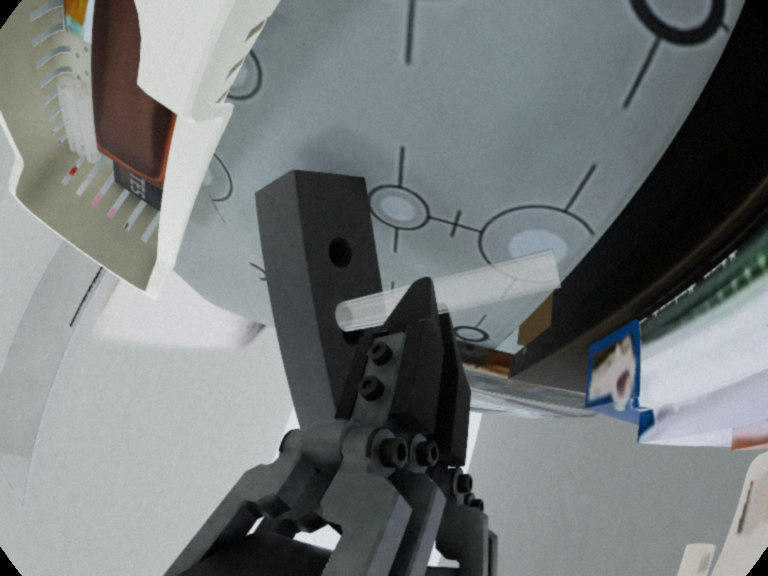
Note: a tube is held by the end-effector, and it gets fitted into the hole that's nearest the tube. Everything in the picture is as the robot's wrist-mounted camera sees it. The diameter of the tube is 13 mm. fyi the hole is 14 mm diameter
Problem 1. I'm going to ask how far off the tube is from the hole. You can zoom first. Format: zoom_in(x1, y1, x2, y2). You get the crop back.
zoom_in(290, 250, 410, 370)
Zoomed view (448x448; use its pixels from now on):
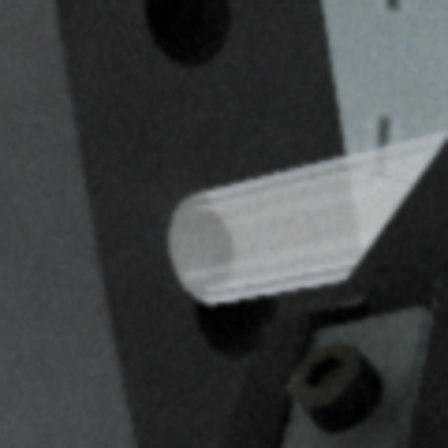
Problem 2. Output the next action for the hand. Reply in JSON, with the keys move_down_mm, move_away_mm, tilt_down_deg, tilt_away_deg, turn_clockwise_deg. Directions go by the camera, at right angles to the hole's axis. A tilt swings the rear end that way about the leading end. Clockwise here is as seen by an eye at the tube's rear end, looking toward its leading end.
{"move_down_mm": 6.3, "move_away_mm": 7.0, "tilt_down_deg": 9, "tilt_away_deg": -6, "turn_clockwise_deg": 0}
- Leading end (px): [206, 248]
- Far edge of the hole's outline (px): [277, 302]
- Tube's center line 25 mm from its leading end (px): [385, 209]
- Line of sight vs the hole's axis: 44°
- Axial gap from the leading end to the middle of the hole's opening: 1.8 mm
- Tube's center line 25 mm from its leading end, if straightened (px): [372, 247]
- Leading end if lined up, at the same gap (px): [248, 302]
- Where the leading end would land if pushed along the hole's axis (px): [196, 248]
